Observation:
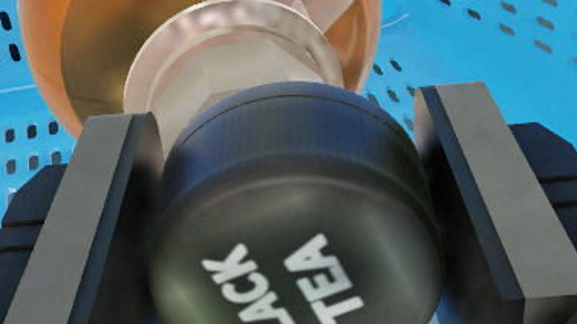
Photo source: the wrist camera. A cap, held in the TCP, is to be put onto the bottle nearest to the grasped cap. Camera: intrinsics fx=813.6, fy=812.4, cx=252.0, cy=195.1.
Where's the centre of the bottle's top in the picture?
(258, 168)

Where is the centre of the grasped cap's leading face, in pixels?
(292, 198)

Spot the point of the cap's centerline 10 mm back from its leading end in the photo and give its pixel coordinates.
(294, 253)

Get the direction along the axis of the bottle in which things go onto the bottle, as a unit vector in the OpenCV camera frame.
[-0.18, -0.54, 0.82]

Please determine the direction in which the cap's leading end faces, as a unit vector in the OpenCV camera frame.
[0.02, -0.56, 0.83]

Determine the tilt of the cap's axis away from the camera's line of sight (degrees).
34.1

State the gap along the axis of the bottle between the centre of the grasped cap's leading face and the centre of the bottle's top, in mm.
11.2

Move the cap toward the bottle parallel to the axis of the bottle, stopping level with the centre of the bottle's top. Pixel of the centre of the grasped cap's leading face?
(272, 150)

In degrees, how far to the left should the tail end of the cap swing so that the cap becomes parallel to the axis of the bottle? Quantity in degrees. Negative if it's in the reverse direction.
-11.4

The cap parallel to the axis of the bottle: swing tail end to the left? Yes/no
No

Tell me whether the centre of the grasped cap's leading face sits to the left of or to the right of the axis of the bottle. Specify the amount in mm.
2.4 mm right

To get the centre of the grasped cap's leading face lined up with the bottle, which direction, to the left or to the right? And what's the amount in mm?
2.4 mm left

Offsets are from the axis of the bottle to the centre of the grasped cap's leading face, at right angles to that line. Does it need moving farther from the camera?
Yes.
